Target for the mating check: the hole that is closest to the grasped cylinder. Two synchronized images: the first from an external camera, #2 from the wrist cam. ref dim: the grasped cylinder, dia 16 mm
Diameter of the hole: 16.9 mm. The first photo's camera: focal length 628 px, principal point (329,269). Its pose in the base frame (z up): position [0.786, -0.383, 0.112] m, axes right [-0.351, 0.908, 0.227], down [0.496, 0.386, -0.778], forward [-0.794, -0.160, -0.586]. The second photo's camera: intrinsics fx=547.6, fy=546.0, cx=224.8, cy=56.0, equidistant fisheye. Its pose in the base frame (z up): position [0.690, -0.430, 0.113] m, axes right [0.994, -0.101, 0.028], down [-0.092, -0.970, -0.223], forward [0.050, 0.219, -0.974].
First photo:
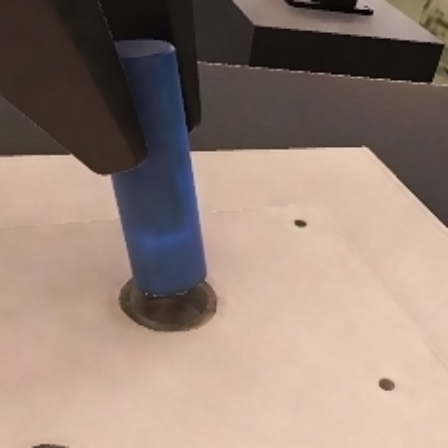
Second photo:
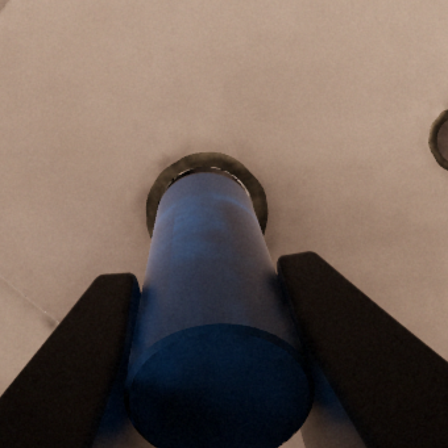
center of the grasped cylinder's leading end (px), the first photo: (171,277)
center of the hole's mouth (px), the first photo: (169,298)
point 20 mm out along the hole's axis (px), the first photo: (177,225)
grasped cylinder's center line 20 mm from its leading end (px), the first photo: (156,195)
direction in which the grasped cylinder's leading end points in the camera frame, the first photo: [0.02, 0.85, 0.53]
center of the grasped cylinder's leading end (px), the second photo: (205,217)
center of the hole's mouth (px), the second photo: (205,214)
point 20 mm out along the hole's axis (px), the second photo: (204,223)
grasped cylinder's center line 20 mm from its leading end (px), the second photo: (209,267)
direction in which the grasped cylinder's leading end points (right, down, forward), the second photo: [-0.06, -0.04, 1.00]
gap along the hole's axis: 0.6 cm
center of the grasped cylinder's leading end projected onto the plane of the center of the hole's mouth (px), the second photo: (205,215)
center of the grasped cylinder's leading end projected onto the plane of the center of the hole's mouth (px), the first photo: (169,297)
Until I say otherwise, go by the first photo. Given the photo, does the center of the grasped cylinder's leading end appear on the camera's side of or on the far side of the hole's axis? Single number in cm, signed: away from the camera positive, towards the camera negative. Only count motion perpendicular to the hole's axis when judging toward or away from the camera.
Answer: 0.0
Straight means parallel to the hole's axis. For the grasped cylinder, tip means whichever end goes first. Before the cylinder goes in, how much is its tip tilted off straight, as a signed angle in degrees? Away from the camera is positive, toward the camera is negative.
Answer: -7.3°
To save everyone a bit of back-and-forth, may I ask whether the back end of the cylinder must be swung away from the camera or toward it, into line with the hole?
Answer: Toward
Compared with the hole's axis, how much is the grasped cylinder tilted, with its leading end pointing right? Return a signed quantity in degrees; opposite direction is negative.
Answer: 13.6
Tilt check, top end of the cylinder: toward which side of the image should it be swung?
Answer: Right
